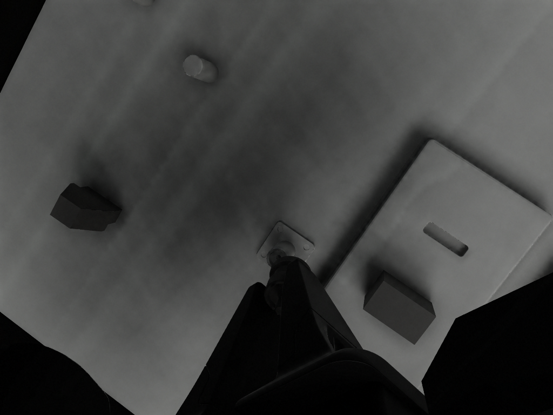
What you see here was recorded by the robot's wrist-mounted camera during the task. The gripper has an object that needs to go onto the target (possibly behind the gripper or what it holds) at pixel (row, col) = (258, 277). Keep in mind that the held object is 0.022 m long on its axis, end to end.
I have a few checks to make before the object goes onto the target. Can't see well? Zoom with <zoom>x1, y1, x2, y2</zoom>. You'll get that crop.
<zoom>260, 230, 370, 340</zoom>
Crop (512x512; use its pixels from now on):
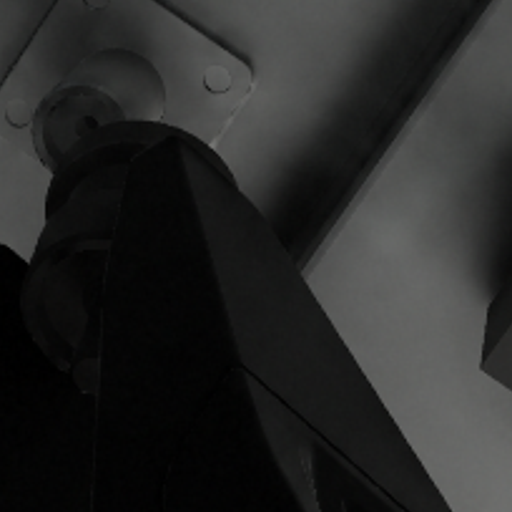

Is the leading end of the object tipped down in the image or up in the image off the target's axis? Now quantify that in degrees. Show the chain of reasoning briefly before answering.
Leading end at (147, 200)
20 mm back along its center line: (100, 357)
If it were straight, that would be at (96, 270)
The difference has a component of 91.8 px down in the image
At about 14.28 px/mm, that's 91.8 / 14.28 = 6.4 mm
Its back end leans asin(6.4 / 20) = 19° that way, so its leading end points up in the image
So: Up, 19°

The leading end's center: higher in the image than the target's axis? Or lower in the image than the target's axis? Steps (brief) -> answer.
Leading end at (147, 200), target at (81, 134)
Gap along the axis ≈ 5.4 mm
Pushed straight on, it lands at (159, 184)
Its miss has a component of 46.6 px down in the image
Scale that way ≈ 12.55 px/mm
Offset = 46.6 / 12.55 = 3.7 mm
So: Lower

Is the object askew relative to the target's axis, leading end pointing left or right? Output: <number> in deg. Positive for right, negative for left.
0
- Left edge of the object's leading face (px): (52, 196)
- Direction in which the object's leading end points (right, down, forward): [0.19, -0.43, 0.88]
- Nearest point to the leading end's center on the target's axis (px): (67, 148)
